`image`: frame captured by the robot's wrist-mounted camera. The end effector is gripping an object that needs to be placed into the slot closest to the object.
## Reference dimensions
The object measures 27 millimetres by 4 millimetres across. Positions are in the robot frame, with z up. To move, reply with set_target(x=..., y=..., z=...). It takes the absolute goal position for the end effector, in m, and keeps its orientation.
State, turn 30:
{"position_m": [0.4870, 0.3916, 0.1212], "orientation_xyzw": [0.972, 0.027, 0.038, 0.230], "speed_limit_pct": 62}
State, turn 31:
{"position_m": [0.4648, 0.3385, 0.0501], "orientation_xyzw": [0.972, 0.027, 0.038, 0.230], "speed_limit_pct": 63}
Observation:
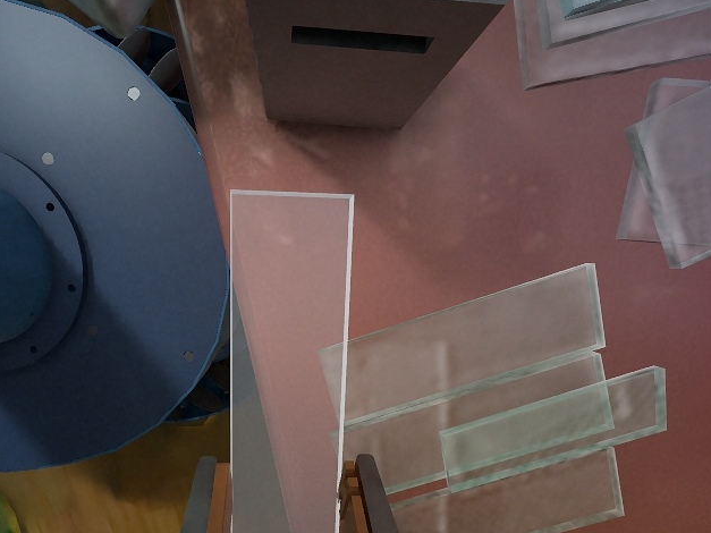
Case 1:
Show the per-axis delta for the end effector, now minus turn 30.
[-0.0222, -0.0531, -0.0711]
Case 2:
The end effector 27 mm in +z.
set_target(x=0.4648, y=0.3385, z=0.0771)
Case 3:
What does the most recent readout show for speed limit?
63%
